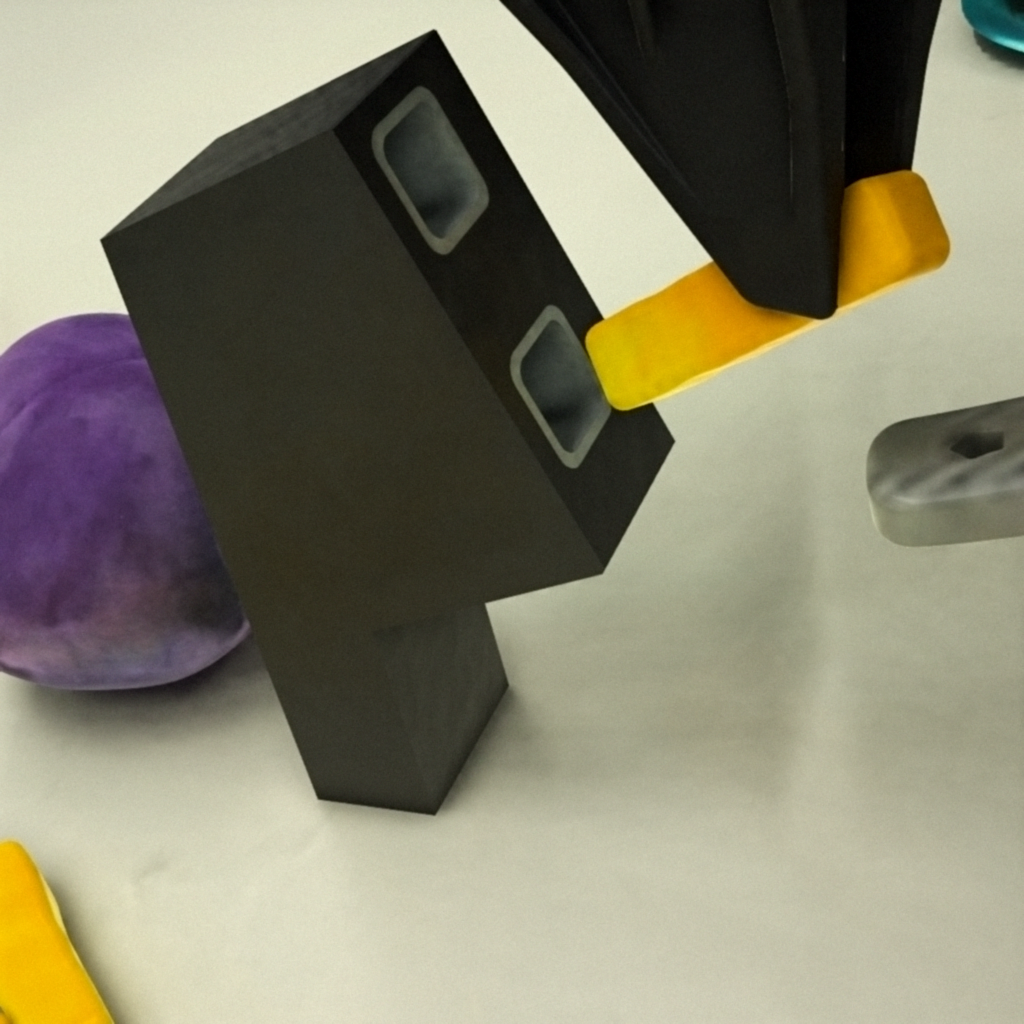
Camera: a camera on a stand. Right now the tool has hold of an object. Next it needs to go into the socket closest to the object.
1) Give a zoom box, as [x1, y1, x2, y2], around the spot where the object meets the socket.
[490, 200, 880, 590]
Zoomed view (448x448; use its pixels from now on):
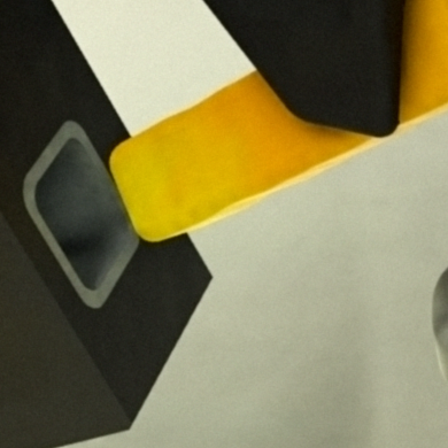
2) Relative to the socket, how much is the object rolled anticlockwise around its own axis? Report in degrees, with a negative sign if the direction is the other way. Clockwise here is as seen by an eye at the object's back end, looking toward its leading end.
-25
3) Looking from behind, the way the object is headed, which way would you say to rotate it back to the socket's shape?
Counterclockwise.
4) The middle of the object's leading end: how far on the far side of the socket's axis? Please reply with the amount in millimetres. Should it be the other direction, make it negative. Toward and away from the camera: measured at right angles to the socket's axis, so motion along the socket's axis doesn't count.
-0.5
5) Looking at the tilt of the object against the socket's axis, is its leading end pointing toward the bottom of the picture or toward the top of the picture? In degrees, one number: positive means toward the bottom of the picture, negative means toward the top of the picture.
7
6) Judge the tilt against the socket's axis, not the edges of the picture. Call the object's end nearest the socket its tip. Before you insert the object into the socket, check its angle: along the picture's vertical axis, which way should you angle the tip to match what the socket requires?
Up
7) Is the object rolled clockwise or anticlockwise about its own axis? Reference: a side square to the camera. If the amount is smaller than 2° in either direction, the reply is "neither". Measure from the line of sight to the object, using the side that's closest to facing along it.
clockwise
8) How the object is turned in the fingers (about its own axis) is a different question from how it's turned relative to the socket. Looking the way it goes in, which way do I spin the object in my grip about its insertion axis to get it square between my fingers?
Counterclockwise
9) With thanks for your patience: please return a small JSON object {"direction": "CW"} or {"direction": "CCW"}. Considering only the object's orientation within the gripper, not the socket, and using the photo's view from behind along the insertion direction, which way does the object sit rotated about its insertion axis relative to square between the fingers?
{"direction": "CW"}
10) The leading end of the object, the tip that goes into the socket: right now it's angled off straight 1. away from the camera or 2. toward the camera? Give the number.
1
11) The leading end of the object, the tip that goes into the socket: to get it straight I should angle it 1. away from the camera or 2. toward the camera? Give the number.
2
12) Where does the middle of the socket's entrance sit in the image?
(83, 213)
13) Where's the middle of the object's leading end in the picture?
(143, 194)
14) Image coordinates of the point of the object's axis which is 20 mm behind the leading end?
(261, 134)
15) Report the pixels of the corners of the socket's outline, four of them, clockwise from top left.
(74, 129), (134, 231), (91, 299), (28, 195)
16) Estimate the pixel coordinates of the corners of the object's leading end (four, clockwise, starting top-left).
(97, 159), (154, 143), (189, 229), (132, 247)
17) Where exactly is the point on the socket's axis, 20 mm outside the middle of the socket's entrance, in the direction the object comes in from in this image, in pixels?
(219, 168)
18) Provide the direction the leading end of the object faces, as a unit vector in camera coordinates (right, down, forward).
[-0.62, 0.28, 0.73]
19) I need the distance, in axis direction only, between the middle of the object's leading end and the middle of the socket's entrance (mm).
9.4 mm
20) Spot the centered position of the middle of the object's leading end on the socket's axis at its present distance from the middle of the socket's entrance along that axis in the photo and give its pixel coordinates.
(145, 193)
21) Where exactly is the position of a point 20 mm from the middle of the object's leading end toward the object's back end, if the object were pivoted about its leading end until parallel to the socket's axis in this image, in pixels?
(287, 147)
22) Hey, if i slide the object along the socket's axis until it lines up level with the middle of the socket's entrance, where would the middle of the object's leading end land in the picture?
(81, 215)
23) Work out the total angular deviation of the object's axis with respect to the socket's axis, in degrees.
13°
